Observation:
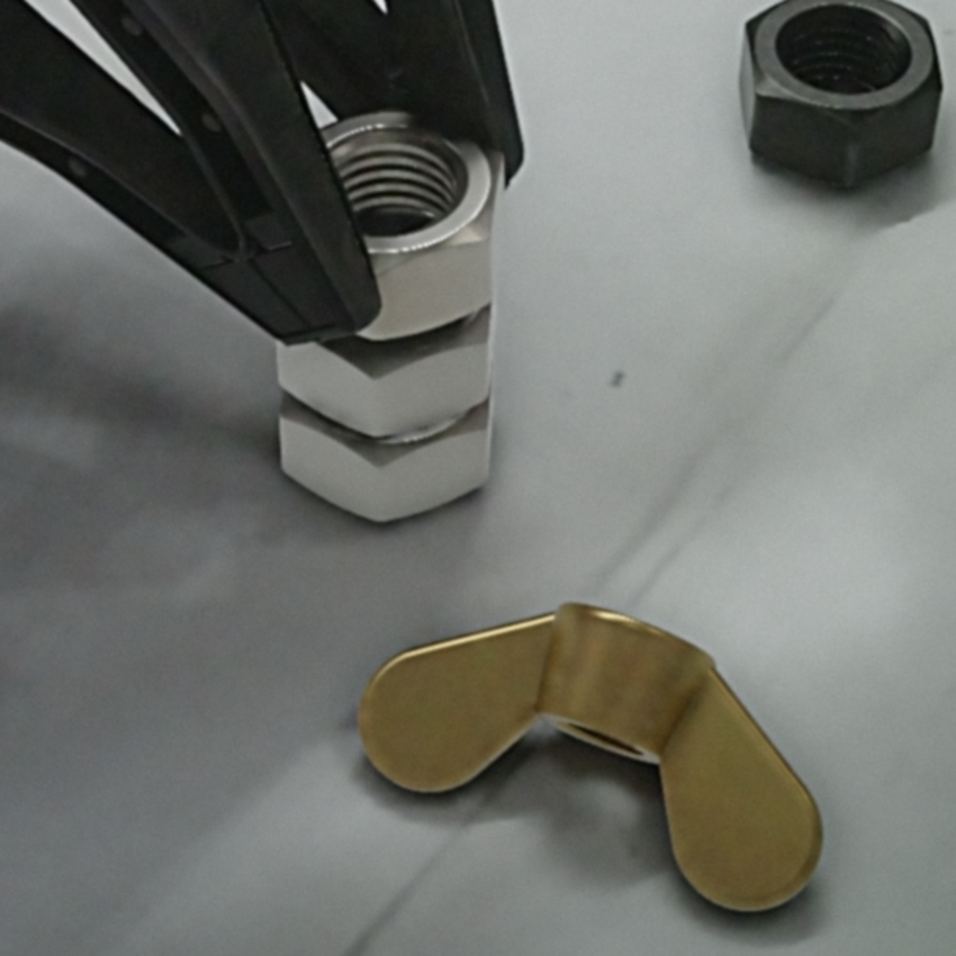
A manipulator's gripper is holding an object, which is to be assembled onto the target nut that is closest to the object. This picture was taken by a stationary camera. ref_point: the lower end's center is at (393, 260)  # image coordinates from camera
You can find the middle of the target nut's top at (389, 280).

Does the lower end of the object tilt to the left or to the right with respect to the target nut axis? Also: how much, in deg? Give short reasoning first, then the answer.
Lower end at (393, 260)
10 mm back along its center line: (388, 194)
If it were straight, that would be at (392, 195)
The difference has a component of 4.4 px to the left
At about 9.35 px/mm, that's 4.4 / 9.35 = 0.5 mm
Its top leans asin(0.5 / 10) = 3° that way, so its lower end points to the right
=> right, 3 degrees
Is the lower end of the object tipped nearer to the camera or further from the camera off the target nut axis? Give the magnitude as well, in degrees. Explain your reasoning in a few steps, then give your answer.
If it were straight, the object would be seen about 44° from end-on
It's seen about 45° from end-on
Its top leans 45 - 44 = 1° further from the camera, so its lower end points nearer to the camera
=> nearer, 1 degree
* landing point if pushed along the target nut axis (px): (393, 281)
